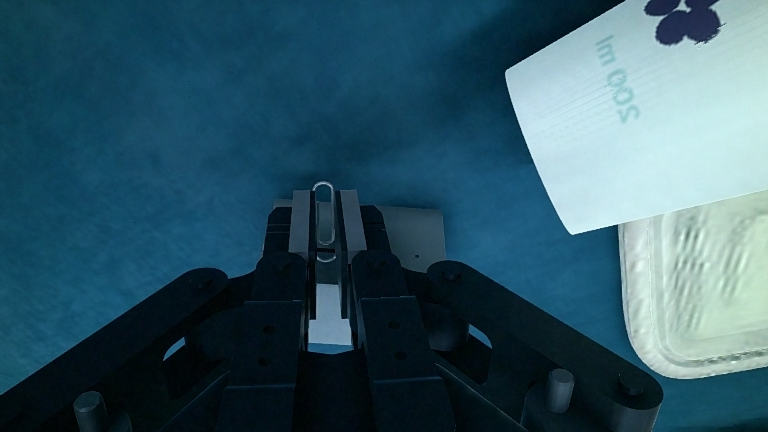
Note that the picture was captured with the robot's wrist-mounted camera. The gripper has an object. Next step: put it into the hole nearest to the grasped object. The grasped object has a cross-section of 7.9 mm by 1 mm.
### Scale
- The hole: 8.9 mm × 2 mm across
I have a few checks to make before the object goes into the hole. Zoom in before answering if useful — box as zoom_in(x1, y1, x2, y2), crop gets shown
zoom_in(260, 160, 400, 300)
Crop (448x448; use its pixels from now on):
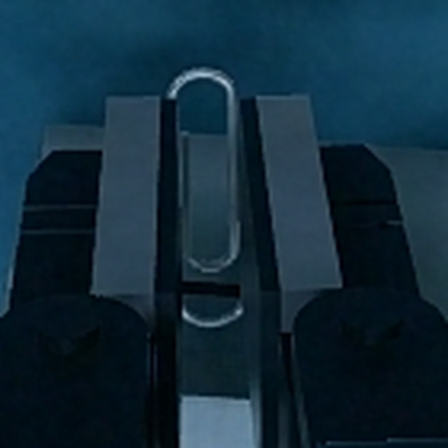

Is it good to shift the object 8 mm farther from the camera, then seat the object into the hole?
No. Swing the object's back end 12 deg closer to the camera, pivoting on its leading end. Turn it 8 deg clockwise, as seen from its back end. Then make that move, and slide it straight in.
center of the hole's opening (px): [211, 289]
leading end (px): [211, 326]
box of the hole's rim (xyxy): [168, 279, 254, 298]
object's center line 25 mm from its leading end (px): [207, 102]
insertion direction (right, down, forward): [-0.07, 0.78, 0.62]
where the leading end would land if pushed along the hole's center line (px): [211, 341]
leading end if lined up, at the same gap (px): [211, 273]
